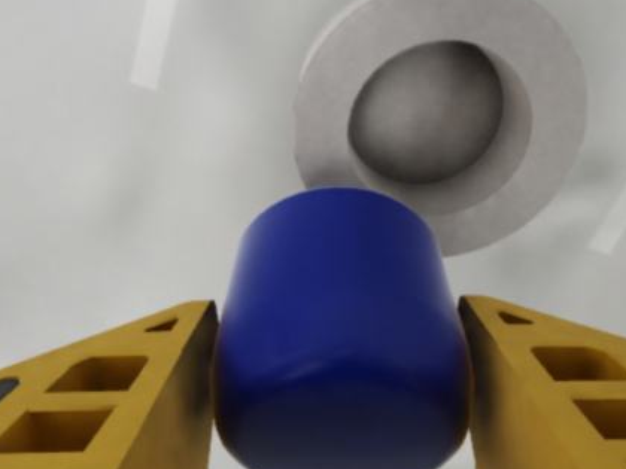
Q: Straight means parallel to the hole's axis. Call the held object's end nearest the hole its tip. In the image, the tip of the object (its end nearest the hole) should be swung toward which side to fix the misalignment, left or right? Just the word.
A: left
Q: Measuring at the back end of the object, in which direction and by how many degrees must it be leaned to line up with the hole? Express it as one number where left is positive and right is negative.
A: -3.7°
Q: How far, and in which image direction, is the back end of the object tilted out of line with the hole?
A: 3.7° to the left
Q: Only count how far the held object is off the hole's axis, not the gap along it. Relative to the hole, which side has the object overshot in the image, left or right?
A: Left
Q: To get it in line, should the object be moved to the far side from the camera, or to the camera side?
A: To the camera side, 13.9 mm.
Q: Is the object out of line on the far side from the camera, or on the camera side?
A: On the far side from the camera, 13.9 mm.
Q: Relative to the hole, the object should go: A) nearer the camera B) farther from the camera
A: A
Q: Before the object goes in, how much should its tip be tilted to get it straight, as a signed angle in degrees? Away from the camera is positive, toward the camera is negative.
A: +10.6°
